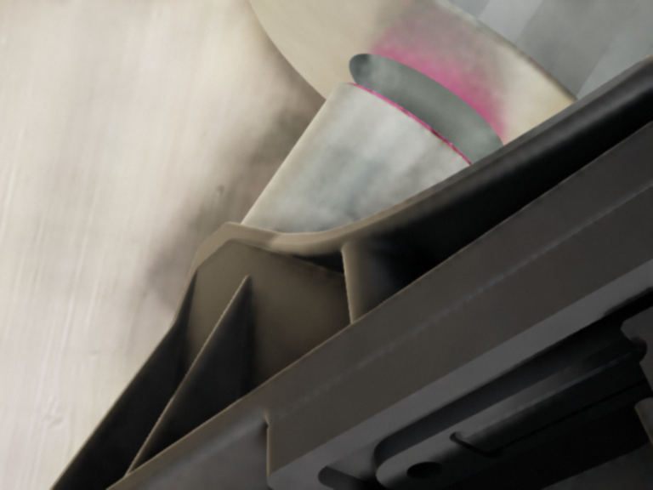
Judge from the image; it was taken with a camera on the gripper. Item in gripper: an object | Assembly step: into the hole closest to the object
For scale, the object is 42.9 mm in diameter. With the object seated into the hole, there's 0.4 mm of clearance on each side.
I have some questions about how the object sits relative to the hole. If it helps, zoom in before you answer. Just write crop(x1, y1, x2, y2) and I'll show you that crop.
crop(240, 0, 540, 300)
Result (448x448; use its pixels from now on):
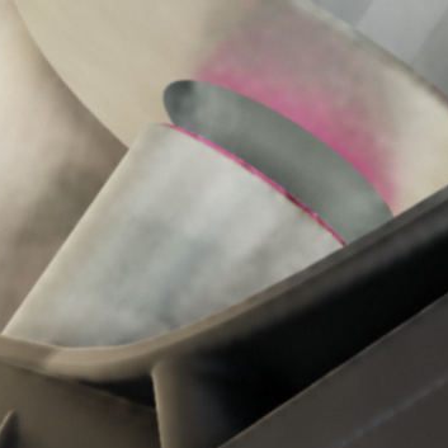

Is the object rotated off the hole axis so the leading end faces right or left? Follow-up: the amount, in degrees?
Right, 1°

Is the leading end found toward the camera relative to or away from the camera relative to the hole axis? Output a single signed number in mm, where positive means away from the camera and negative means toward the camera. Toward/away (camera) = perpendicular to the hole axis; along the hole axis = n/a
+3.7

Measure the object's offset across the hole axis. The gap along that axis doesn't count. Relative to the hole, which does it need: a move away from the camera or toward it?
toward

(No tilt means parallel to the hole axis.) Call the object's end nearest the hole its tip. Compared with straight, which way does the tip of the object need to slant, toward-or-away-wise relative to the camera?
Away from the camera

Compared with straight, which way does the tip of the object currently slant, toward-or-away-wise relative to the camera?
Toward the camera
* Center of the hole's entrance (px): [276, 170]
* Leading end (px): [256, 198]
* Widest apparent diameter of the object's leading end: 264 px
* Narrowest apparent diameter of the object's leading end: 45 px
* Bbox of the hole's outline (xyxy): [163, 80, 397, 249]
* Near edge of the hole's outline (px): [304, 128]
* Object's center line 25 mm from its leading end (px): [168, 322]
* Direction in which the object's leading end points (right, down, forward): [0.58, -0.81, -0.06]
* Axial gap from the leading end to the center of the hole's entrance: 4.6 mm
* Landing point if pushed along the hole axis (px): [271, 175]
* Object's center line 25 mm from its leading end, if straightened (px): [171, 324]
